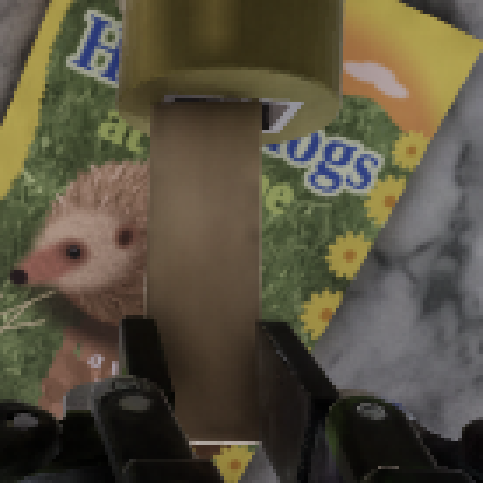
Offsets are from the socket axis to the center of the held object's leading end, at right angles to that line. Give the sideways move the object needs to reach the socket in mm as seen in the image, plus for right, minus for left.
+5 mm
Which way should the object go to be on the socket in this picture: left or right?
right
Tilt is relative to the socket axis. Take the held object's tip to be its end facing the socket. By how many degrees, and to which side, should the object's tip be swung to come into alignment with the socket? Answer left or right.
4 degrees, right
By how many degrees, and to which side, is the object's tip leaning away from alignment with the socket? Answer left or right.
4 degrees, left
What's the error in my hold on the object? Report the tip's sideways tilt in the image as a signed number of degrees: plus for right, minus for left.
-4°
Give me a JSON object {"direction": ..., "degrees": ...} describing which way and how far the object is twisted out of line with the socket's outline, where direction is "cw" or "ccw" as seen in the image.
{"direction": "ccw", "degrees": 6}
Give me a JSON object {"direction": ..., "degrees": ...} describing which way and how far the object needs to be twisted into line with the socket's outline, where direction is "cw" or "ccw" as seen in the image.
{"direction": "cw", "degrees": 6}
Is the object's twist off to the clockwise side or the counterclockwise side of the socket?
counterclockwise
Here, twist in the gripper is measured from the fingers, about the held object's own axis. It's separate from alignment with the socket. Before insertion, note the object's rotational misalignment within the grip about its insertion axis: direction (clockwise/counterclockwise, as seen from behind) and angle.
Counterclockwise, 7°
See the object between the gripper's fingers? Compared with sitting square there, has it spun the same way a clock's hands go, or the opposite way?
It has spun the opposite way to a clock's hands, by 7°.
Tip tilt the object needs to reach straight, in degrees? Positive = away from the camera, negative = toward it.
-4°
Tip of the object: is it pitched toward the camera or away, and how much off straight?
Away, 4°
